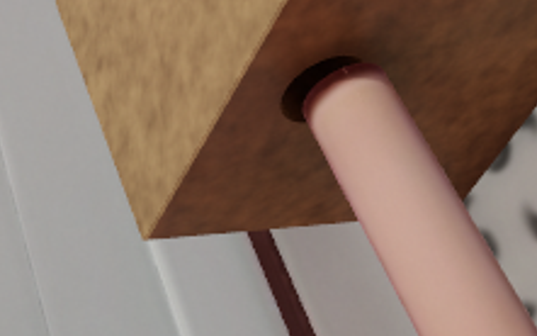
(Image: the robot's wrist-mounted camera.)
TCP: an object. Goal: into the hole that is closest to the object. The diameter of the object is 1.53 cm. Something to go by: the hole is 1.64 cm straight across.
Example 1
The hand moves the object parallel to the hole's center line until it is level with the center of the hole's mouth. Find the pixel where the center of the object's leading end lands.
(337, 82)
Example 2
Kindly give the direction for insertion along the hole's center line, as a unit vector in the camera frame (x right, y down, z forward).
[-0.42, -0.64, 0.65]
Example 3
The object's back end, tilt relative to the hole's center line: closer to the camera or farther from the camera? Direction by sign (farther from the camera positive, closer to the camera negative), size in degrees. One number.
2
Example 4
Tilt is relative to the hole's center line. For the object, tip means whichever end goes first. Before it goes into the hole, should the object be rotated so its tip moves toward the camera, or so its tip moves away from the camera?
It should be rotated so its tip moves away from the camera.
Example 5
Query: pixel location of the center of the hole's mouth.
(324, 89)
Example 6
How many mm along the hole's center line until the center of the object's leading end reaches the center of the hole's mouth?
2.6 mm
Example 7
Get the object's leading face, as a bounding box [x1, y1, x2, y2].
[302, 62, 384, 123]
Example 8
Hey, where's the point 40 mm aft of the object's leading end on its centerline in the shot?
(461, 303)
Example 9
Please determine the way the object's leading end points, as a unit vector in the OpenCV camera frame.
[-0.42, -0.67, 0.62]
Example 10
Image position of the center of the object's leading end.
(344, 93)
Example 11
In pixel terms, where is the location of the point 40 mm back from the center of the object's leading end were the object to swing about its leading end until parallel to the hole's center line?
(461, 298)
